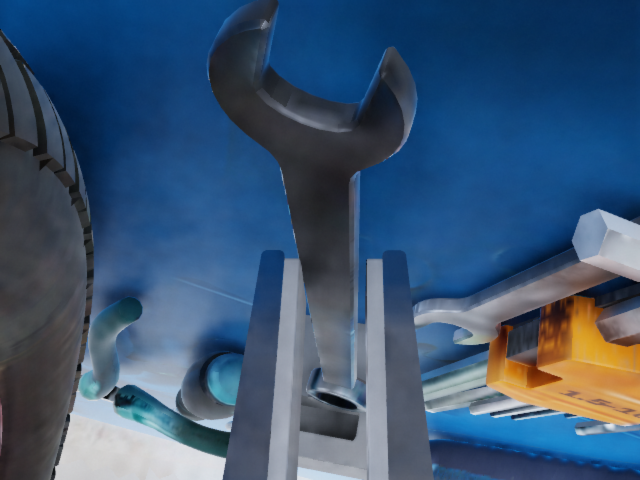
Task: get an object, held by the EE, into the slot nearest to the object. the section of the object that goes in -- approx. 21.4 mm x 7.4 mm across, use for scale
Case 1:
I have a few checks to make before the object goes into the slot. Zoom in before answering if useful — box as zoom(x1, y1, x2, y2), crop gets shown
zoom(210, 250, 440, 480)
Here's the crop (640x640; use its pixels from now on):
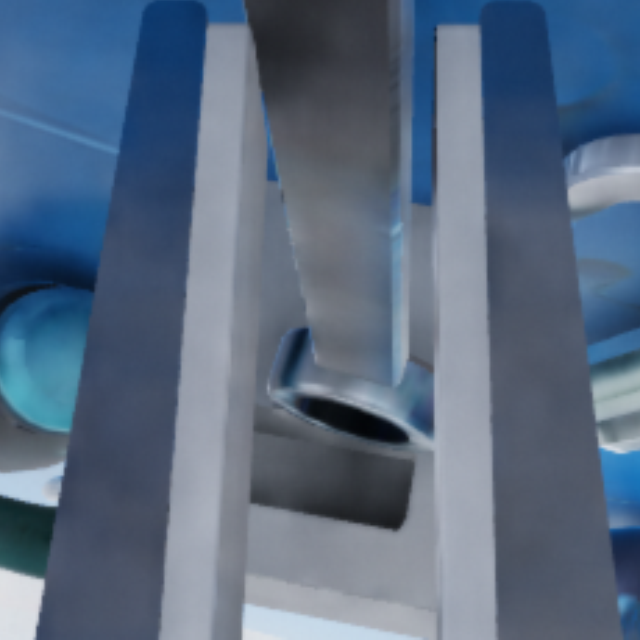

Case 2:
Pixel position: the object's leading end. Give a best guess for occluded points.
(365,412)

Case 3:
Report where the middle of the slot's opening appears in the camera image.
(308,463)

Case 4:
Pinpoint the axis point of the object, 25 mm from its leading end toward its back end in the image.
(358,359)

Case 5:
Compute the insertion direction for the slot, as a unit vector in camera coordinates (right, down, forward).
[0.08, 0.45, 0.89]

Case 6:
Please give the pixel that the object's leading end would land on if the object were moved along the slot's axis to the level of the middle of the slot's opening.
(366,420)

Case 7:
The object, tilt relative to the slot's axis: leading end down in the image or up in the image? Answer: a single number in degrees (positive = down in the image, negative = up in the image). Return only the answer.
0

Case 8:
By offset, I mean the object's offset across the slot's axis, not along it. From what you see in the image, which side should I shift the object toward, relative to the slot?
The left

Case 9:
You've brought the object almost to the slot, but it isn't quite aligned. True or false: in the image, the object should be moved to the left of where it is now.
True

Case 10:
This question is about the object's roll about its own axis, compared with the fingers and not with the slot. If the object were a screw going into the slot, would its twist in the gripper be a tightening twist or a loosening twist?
It would be a tightening twist of 16 degrees.

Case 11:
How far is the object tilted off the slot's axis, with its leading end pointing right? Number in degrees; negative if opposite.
-1

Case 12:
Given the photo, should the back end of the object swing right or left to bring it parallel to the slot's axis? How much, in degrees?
1 degree left

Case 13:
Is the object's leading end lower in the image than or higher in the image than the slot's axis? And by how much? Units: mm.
5.1 mm higher

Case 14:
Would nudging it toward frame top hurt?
Yes

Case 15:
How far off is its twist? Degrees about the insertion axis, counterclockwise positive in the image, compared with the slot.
-6
